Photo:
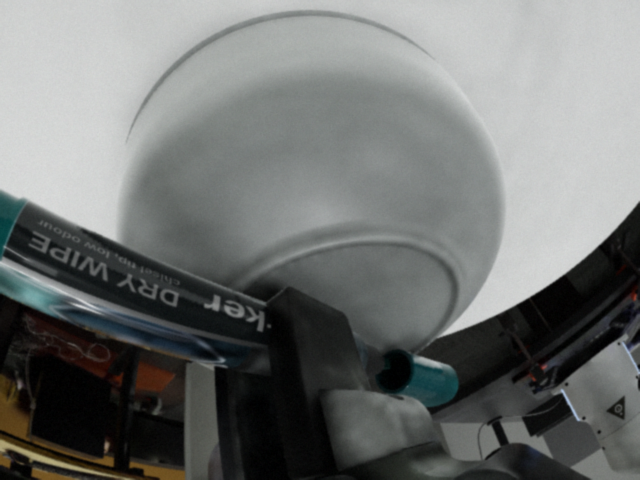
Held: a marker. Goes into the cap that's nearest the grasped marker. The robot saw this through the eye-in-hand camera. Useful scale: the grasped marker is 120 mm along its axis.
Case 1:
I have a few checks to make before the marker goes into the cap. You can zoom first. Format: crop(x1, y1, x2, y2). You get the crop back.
crop(350, 310, 450, 410)
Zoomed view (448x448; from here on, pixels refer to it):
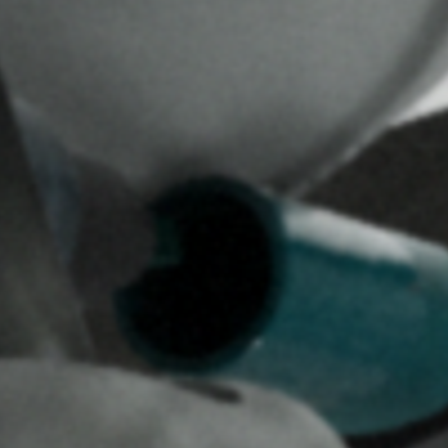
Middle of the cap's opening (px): (195, 274)
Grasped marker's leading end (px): (162, 245)
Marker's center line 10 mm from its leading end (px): (97, 233)
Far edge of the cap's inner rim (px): (129, 250)
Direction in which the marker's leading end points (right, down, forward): [0.64, 0.40, 0.66]
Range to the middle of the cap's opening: 11.5 cm
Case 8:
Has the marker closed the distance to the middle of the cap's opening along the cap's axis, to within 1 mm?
Yes
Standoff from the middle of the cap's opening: 0.9 mm
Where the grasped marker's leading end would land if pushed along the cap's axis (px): (168, 247)
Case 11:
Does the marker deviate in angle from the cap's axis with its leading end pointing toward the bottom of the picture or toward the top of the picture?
Up
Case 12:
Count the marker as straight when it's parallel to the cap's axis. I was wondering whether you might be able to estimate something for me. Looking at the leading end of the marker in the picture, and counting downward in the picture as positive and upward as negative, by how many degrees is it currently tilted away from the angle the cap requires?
-5°
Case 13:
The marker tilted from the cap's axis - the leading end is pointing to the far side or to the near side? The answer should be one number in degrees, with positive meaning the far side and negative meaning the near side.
+5
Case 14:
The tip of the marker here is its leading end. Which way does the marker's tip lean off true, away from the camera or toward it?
Away
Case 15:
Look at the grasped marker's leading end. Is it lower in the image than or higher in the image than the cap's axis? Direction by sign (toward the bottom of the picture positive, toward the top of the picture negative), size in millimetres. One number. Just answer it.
-1.3
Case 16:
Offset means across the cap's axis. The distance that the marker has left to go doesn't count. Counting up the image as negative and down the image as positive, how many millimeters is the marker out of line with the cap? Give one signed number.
-1.3 mm
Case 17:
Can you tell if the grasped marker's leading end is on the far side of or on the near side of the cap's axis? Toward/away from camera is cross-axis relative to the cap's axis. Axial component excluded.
Far side
